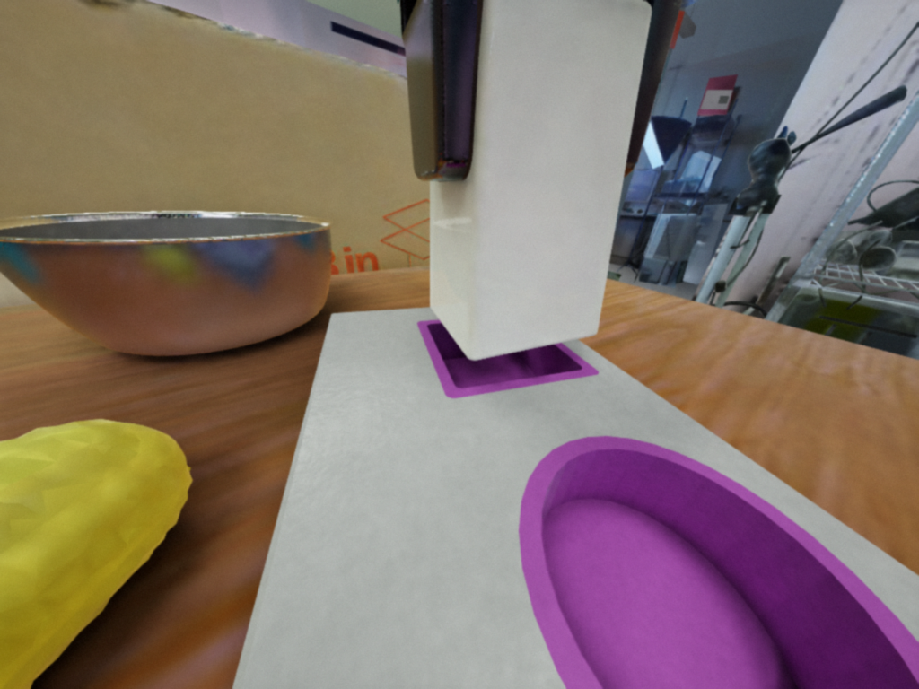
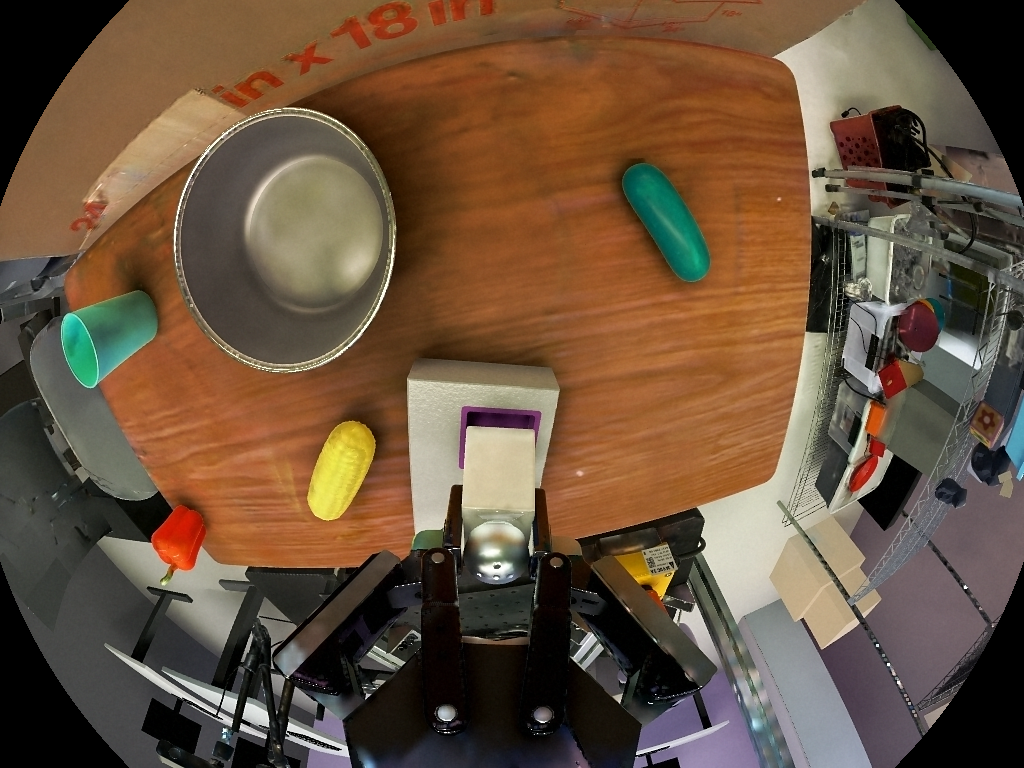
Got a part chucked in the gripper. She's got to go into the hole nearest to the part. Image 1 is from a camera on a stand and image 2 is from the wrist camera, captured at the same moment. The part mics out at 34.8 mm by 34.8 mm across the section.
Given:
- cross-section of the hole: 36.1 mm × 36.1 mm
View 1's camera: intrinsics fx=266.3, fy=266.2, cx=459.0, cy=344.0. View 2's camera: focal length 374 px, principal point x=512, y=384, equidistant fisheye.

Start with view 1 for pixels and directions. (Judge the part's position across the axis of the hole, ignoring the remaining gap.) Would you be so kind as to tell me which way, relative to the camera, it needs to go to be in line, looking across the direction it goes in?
Away from the camera
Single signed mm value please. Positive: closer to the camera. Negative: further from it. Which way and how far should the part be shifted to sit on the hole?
-1.8
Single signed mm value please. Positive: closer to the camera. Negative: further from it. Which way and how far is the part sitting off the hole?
1.8
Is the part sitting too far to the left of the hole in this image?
No
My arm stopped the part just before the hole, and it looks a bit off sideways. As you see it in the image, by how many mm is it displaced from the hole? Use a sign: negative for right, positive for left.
-1.3 mm
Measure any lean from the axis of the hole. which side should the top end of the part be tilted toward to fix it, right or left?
right
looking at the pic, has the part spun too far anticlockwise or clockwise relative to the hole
anticlockwise
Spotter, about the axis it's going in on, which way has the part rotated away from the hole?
Counterclockwise
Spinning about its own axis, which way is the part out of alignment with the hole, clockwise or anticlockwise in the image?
It's out anticlockwise.
